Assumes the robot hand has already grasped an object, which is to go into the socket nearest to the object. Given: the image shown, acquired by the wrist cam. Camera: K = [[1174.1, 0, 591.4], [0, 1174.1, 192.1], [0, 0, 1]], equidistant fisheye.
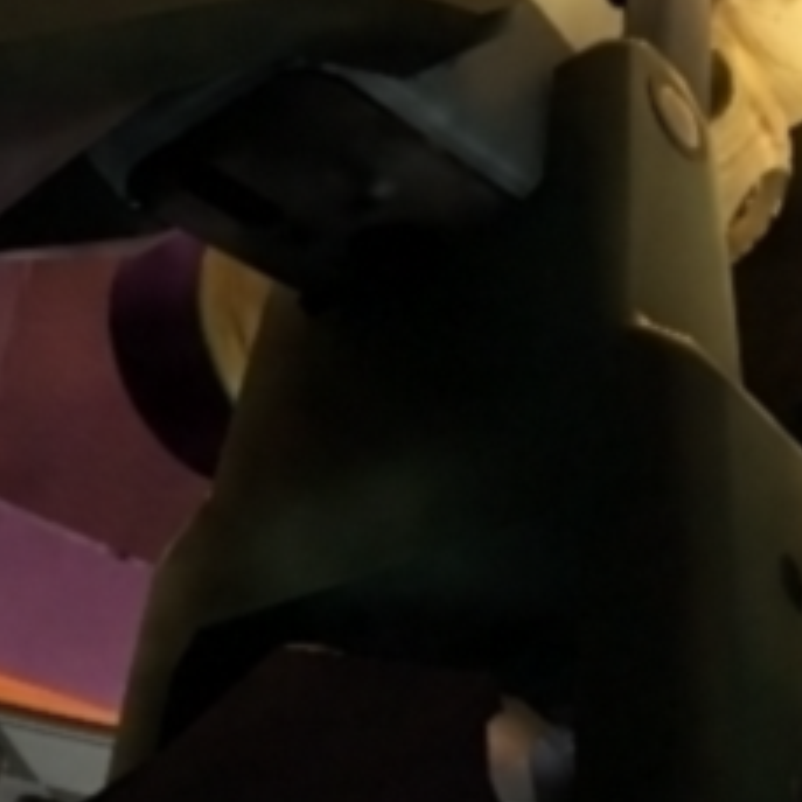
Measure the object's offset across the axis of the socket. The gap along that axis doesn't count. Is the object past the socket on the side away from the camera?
No
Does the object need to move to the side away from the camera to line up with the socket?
Yes
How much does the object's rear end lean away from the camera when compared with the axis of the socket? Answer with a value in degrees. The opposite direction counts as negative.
4.3
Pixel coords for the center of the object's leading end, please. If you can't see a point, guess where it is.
(297, 352)
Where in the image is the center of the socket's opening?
(227, 355)
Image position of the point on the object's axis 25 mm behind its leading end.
(483, 246)
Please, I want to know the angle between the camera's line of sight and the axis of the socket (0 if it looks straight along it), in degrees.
48.5
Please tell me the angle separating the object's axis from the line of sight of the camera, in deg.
55.8
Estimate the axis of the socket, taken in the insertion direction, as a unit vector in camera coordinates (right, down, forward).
[-0.81, 0.45, 0.38]
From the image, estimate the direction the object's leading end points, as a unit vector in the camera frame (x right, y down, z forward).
[-0.83, 0.47, 0.31]
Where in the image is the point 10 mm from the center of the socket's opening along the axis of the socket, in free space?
(284, 322)
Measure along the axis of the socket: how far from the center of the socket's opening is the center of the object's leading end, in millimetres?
14 mm
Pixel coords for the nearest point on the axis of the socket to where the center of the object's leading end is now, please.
(308, 308)
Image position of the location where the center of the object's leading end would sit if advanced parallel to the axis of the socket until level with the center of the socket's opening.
(215, 398)
